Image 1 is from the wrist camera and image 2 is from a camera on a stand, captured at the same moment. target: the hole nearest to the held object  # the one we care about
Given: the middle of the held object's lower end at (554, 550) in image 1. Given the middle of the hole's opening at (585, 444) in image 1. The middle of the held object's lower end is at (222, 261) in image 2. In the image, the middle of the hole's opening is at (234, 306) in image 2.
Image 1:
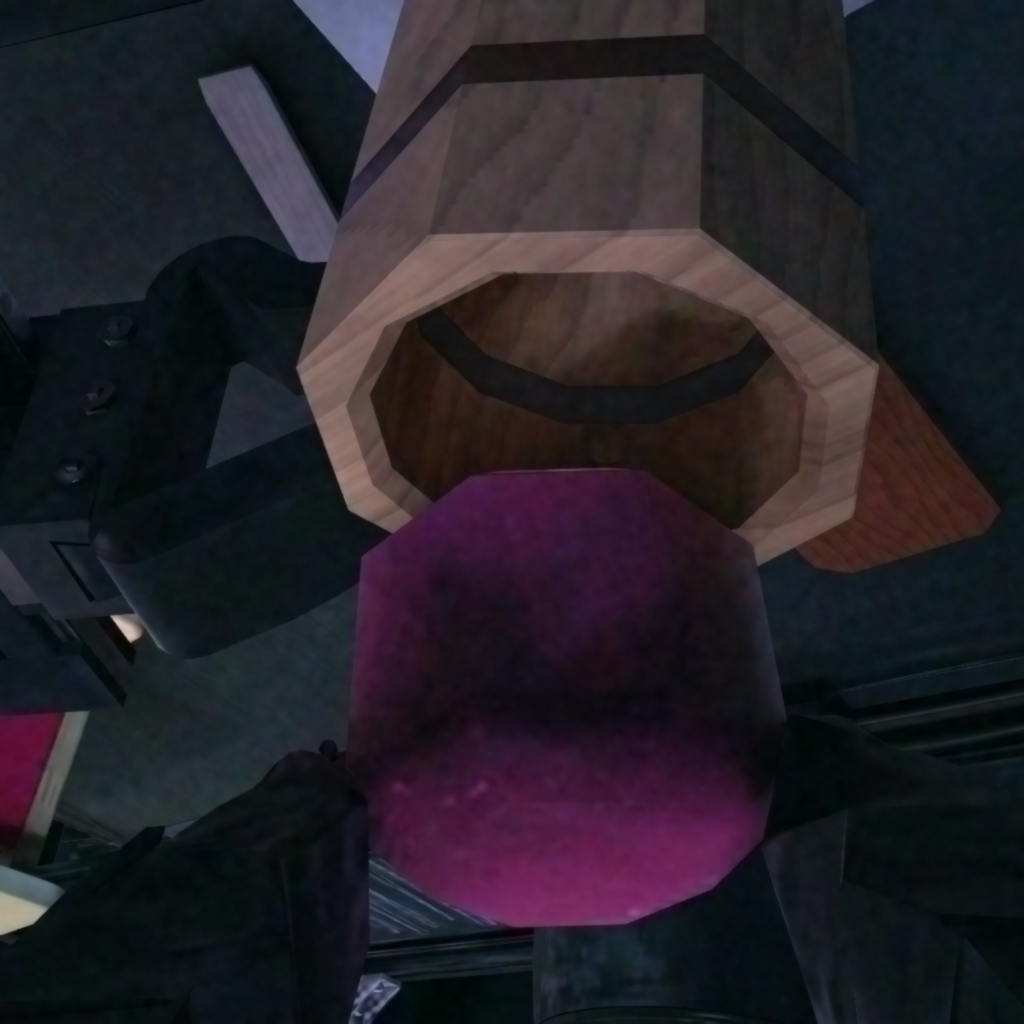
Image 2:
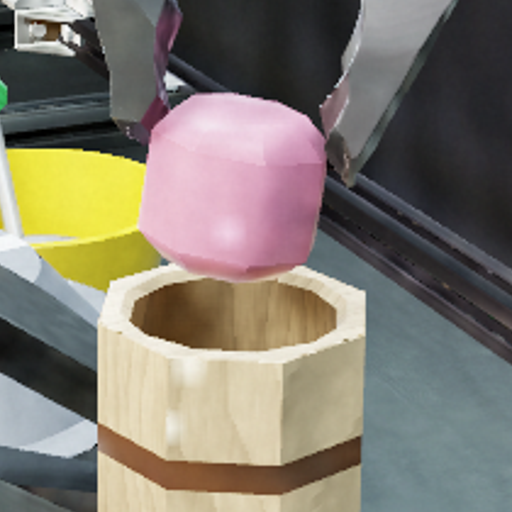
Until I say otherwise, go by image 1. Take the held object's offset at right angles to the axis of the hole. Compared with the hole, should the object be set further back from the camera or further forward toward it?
Further forward
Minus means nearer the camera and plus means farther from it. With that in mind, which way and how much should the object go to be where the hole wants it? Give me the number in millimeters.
-2.5 mm
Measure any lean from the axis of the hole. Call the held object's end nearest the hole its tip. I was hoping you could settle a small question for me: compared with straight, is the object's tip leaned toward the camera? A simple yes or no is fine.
No
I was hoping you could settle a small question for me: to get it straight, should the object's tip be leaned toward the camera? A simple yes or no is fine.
Yes
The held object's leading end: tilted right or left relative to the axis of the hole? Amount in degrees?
Left, 7 degrees
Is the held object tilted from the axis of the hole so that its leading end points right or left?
Left
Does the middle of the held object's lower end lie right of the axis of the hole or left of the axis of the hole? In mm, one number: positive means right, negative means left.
-1.6
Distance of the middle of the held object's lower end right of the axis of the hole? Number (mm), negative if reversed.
-1.6
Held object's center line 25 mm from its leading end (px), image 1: (571, 868)
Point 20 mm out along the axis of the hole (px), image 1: (563, 672)
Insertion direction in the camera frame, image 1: [0.11, -0.80, 0.59]
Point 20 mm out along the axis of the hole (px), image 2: (236, 188)
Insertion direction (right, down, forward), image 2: [0.00, 0.97, 0.23]
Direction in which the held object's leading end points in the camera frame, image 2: [-0.15, 0.97, 0.18]
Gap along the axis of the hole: 8.5 mm
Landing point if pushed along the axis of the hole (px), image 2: (222, 311)
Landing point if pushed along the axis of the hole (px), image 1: (563, 462)
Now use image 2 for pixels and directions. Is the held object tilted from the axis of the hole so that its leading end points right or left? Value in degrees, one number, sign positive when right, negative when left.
-8
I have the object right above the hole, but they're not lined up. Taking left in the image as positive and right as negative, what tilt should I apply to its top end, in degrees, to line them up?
8°
